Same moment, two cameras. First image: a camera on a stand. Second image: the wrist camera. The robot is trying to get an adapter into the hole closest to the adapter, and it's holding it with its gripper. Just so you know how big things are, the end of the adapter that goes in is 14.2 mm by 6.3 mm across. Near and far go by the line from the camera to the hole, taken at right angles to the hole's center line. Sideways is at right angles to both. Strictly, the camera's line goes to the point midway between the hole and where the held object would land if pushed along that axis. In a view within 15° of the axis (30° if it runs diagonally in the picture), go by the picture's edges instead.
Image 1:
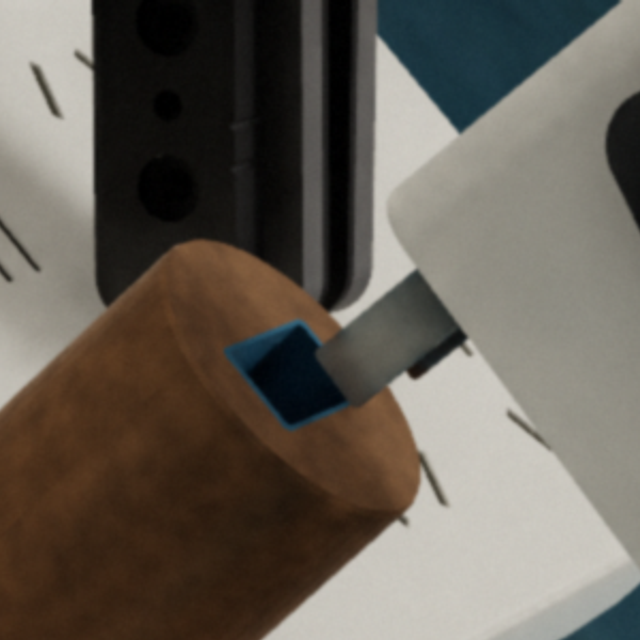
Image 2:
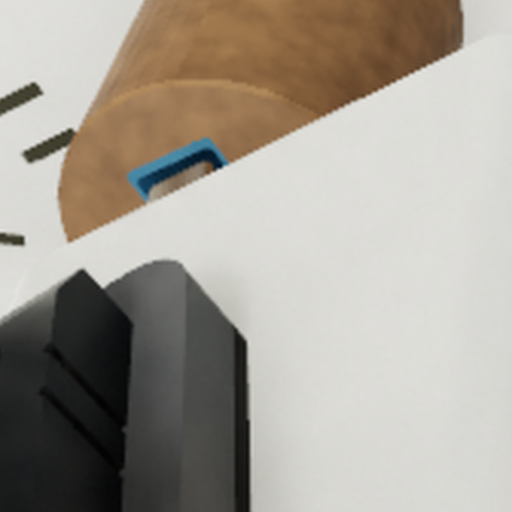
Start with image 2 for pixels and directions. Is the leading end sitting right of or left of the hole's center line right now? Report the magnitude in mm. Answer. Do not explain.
0.1 mm right
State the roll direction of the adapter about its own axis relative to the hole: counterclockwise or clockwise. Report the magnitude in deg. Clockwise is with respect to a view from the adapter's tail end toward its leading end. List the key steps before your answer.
Across its leading end, its midline runs from [178, 171] to [275, 288]
Matched to the hole, that would run from [178, 170] to [274, 288]
So it's rolled about 0°
Answer: 0°
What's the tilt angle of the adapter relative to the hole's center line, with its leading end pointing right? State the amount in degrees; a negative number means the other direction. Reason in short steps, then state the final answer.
Leading end at [227, 230]
10 mm back along its center line: [207, 307]
If it were straight, that would be at [198, 305]
The difference has a component of 9.4 px right
At about 12.31 px/mm, that's 9.4 / 12.31 = 0.8 mm
Its tail end leans asin(0.8 / 10) = 5° that way, so its leading end points left
Answer: -5
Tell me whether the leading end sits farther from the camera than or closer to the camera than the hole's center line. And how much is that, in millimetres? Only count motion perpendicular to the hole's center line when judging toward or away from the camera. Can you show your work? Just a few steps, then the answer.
Image 2: leading end at [227, 230], hole at [225, 232]
Image 1: leading end at [364, 367], hole at [294, 374]
Let g be the gap along the axis, d the offset away from image 2's camera, and s the offset to the right in image 2
s ≈ 0.1 mm
In image 2 it looks -0.2 mm out along the axis: 0.65 g + 0.76 d = -0.2
In image 1 it looks 4.9 mm out along the axis: 0.92 g - 0.19 d - 0.35 s = 4.9
Solving: g = 4.5 mm, d = -4.1 mm
Answer: 4.1 mm closer
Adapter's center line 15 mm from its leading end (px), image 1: [485, 269]
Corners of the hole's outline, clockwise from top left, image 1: [228, 351], [300, 323], [359, 396], [289, 426]
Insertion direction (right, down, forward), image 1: [-0.67, 0.61, 0.42]
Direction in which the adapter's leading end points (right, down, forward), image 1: [-0.68, 0.56, 0.47]
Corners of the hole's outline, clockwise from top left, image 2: [134, 180], [210, 145], [314, 284], [239, 314]
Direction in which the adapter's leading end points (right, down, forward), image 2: [0.14, -0.68, 0.72]
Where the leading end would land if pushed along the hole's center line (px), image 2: [240, 199]
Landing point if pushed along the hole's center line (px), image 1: [329, 399]
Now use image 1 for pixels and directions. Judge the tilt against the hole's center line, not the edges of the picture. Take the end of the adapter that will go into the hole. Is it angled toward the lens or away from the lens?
Away from the lens
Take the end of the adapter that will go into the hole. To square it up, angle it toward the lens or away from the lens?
Toward the lens
